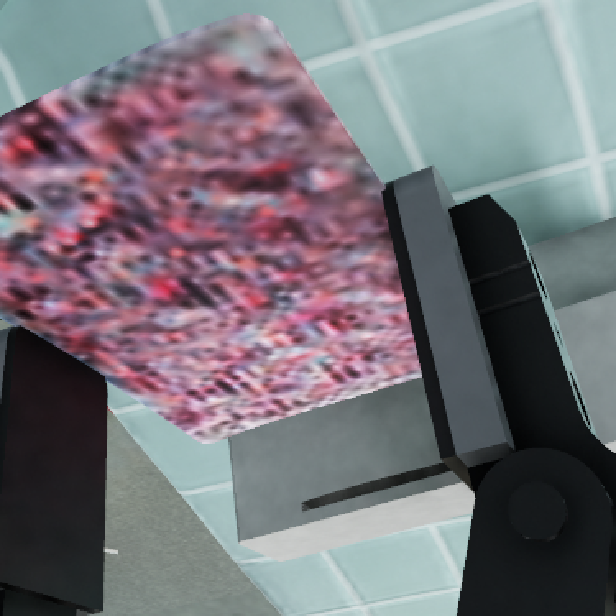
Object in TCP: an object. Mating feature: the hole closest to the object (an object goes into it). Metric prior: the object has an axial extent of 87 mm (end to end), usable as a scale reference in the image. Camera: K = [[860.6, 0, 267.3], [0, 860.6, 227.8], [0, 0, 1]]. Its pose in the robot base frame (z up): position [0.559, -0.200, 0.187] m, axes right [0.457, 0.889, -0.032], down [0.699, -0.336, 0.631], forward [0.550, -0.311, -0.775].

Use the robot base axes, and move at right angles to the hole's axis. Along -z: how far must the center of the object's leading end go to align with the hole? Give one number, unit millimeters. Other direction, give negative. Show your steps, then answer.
Move right ≈ 4.6 mm, along [0.03, 0.99, 0.11]
Move toward the bottom of the picture ≈ 4.3 mm, along [0.29, -0.12, 0.95]
z: 4.6 × 0.11 + 4.3 × 0.95 = 4.6 mm
So: -4.6

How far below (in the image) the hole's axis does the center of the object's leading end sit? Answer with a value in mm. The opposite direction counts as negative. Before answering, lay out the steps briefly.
Leading end at (342, 399), hole at (428, 471)
Gap along the axis ≈ 34.4 mm
Pushed straight in, it lands at (404, 453)
Its miss has a component of 20.8 px toward the top of the picture
Scale that way ≈ 4.8 px/mm
Offset = 20.8 / 4.8 = 4.3 mm
So: -4.3

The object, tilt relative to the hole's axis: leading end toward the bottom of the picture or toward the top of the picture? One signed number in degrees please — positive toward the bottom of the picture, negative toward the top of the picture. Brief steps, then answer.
Leading end at (342, 399)
50 mm back along its center line: (200, 272)
If it were straight, that would be at (202, 276)
The difference has a component of 4.7 px toward the top of the picture
At about 6.43 px/mm, that's 4.7 / 6.43 = 0.7 mm
Its rear end leans asin(0.7 / 50) = 1° that way, so its leading end points toward the bottom of the picture
So: 1

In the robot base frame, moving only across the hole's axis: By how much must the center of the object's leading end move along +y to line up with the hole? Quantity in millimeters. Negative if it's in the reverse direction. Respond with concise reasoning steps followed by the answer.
Move right ≈ 4.6 mm, along [0.03, 0.99, 0.11]
Move toward the bottom of the picture ≈ 4.3 mm, along [0.29, -0.12, 0.95]
y: 4.6 × 0.99 + 4.3 × -0.12 = 4.0 mm
So: 4.0

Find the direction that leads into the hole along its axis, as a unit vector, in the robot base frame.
[0.96, 0.00, -0.30]

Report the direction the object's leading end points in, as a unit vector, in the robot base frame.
[0.96, 0.00, -0.28]
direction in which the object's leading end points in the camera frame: [0.45, 0.49, 0.74]
